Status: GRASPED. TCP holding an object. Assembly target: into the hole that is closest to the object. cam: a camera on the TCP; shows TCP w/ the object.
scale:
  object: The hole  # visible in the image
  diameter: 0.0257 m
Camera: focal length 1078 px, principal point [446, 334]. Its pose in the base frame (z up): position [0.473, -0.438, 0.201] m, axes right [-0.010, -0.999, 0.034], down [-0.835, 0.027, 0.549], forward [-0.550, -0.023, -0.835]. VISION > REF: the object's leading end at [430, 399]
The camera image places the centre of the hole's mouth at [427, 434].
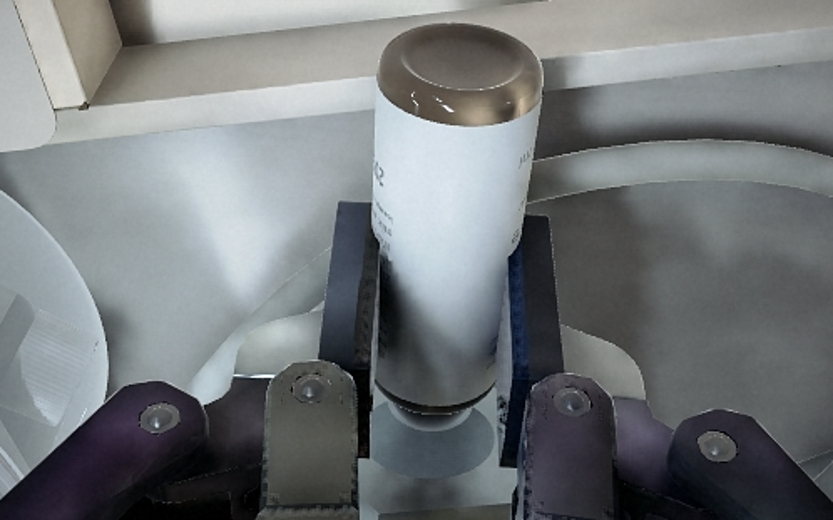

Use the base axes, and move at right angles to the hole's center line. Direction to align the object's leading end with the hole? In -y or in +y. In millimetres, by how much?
0.0 mm
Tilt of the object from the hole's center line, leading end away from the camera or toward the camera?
Away
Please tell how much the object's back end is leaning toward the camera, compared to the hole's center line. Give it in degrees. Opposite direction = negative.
9.8
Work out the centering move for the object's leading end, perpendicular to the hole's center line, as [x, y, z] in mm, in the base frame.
[0.0, 0.0, -1.5]
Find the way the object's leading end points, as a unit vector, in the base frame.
[-0.98, 0.08, -0.17]
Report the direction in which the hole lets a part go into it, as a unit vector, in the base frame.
[-1.00, 0.07, 0.00]
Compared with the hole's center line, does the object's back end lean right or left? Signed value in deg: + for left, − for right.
-1.1
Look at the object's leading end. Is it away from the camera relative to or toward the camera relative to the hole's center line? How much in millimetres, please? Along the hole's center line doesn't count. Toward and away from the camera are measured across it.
Toward, 1.5 mm
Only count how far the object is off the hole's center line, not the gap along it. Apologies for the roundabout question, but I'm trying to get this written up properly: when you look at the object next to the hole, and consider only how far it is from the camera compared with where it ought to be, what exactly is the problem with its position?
It's too close to the camera
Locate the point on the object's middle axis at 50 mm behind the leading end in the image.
[450, 175]
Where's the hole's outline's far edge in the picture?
[430, 394]
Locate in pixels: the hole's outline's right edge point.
[494, 438]
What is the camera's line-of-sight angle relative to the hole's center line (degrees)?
51.5°
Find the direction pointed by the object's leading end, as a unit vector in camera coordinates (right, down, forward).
[-0.07, 0.73, 0.68]
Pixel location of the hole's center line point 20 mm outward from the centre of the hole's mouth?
[433, 347]
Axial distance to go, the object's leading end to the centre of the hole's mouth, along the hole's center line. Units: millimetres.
9.5 mm
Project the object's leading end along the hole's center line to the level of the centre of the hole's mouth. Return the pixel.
[427, 439]
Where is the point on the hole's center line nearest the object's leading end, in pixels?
[430, 394]
